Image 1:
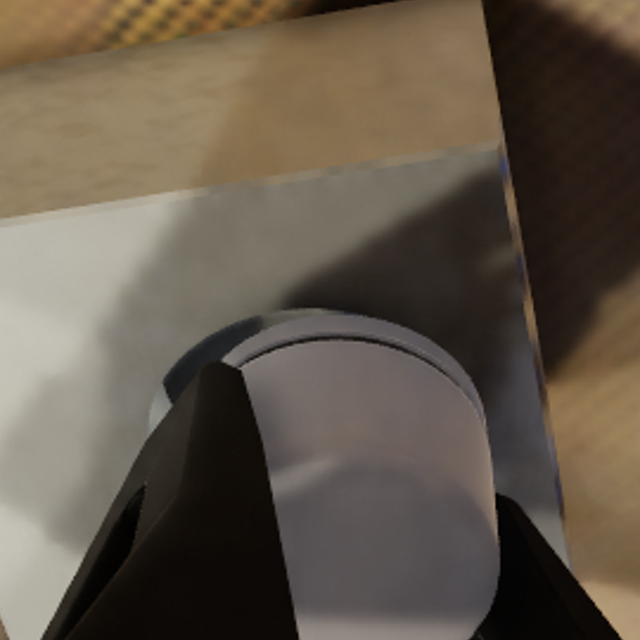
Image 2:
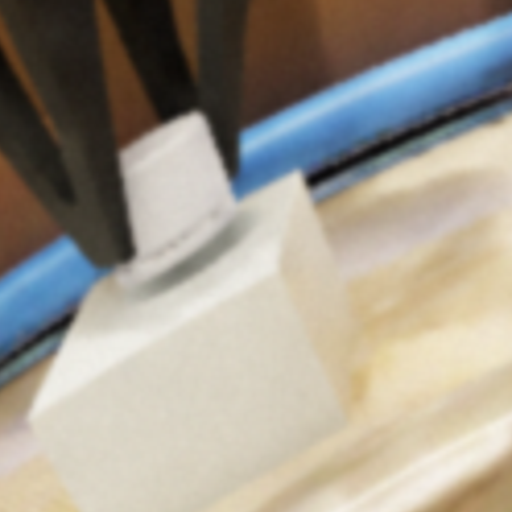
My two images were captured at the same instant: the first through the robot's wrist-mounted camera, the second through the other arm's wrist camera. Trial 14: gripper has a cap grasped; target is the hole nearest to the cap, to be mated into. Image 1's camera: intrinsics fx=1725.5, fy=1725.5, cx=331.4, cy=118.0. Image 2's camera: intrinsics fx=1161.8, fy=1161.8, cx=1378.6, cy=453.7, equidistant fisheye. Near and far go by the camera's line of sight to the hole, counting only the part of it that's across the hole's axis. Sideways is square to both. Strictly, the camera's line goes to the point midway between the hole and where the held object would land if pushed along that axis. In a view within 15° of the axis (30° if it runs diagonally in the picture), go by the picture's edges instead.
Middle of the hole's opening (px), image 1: [312, 441]
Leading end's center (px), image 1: [339, 430]
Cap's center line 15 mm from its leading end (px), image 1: [337, 532]
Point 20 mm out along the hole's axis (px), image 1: [308, 580]
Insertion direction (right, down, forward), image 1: [0.01, -0.51, 0.86]
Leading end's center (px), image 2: [178, 244]
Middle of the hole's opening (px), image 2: [191, 254]
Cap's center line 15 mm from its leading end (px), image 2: [151, 178]
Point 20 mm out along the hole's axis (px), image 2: [156, 164]
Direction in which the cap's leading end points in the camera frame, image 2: [-0.01, 0.78, 0.63]
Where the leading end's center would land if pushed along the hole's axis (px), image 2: [182, 255]
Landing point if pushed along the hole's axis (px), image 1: [339, 415]

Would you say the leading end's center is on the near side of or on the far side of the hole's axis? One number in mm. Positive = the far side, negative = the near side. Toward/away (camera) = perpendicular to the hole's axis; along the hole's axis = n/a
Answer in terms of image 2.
4.1

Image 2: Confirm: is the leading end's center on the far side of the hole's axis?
Yes

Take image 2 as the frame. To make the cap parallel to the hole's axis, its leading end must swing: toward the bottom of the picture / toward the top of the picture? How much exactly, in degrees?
1° down
